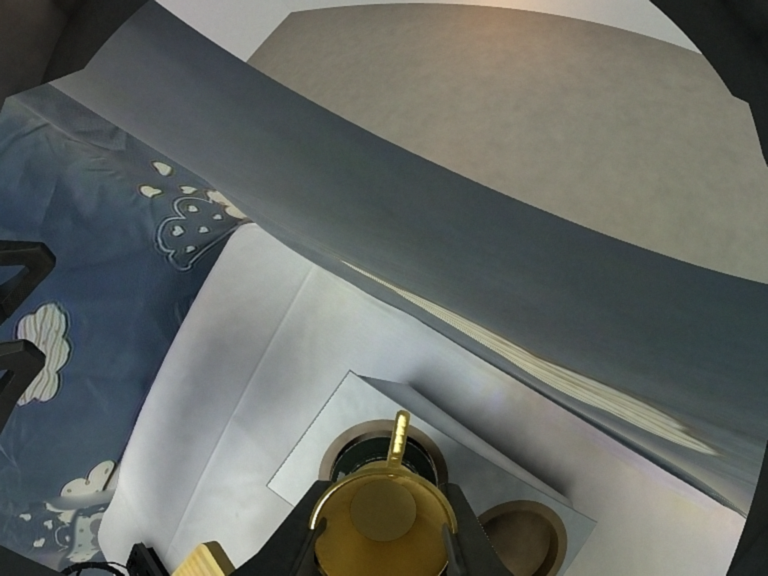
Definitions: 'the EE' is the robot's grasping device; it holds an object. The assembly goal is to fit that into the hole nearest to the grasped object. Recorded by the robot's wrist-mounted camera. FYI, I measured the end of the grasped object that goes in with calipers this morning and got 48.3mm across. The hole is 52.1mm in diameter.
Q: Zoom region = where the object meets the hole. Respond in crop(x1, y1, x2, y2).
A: crop(270, 346, 500, 576)
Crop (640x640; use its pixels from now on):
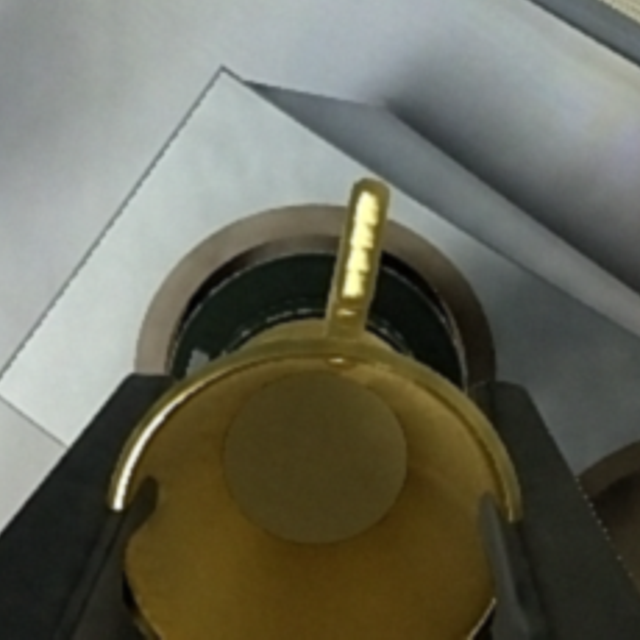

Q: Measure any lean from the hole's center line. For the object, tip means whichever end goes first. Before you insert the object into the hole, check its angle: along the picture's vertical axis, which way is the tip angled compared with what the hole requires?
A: Down

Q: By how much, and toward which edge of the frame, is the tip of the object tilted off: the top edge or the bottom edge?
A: 6° toward the bottom edge

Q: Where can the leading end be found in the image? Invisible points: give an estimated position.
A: (316, 395)

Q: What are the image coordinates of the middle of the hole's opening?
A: (315, 379)

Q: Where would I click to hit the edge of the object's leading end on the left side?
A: (167, 391)

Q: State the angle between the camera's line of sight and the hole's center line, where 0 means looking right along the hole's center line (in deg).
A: 12

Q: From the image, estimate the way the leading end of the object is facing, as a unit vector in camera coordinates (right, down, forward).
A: [0.00, 0.40, 0.92]

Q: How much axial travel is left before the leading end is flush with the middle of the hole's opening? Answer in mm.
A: Hard to tell from nearly end-on: about 3 to 23 mm. A side view would help.

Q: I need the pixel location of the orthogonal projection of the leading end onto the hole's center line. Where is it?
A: (315, 393)

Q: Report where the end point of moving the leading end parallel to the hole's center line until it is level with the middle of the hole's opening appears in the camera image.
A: (316, 381)
